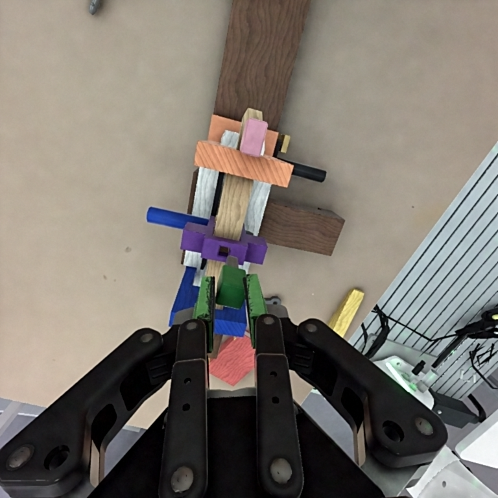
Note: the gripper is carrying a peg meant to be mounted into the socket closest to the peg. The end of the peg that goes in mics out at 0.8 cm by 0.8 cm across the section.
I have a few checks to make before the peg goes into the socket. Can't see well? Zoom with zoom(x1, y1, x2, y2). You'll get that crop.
zoom(200, 200, 300, 300)
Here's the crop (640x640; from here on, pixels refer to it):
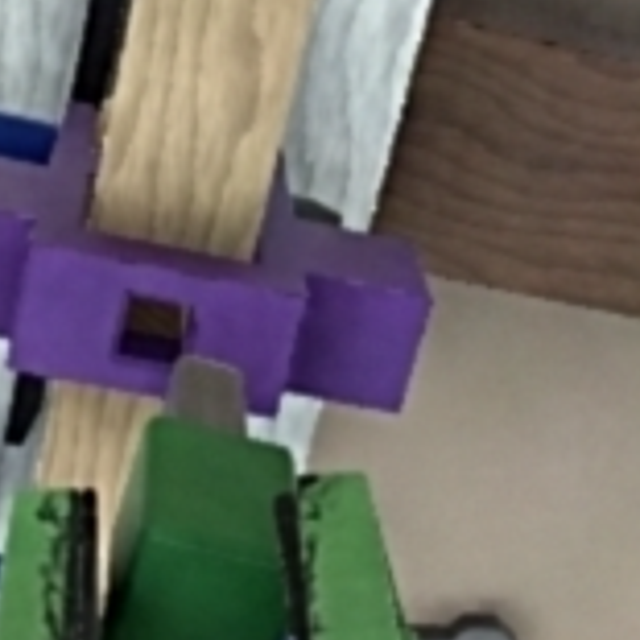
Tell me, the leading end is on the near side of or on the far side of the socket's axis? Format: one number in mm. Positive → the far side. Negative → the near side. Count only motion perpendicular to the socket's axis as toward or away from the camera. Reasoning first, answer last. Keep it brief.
Leading end at [201, 377], socket at [155, 333]
Gap along the axis ≈ 16.9 mm
Pushed straight in, it lands at [201, 321]
Its miss has a component of 13.1 px to the near side
Scale that way ≈ 7.16 px/mm
Offset = 13.1 / 7.16 = 1.8 mm
Answer: -1.8
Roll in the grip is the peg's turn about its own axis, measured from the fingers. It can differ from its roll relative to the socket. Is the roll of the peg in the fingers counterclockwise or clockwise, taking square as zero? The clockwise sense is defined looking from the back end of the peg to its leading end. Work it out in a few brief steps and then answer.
Across its leading end, its midline runs from [177, 371] to [225, 384]
Square in the fingers, that would run from [176, 378] to [226, 377]
So it's rolled about 17° clockwise
Answer: clockwise
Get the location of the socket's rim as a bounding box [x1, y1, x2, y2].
[112, 293, 199, 372]
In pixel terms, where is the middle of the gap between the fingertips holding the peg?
[189, 563]
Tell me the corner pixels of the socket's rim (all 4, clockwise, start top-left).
[126, 293], [199, 307], [184, 372], [112, 359]
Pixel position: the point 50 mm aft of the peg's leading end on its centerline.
[204, 608]
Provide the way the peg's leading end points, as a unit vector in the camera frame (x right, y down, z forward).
[-0.07, -0.38, 0.92]
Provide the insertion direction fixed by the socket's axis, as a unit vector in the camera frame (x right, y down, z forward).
[-0.06, -0.39, 0.92]
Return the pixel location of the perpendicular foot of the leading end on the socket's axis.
[152, 390]
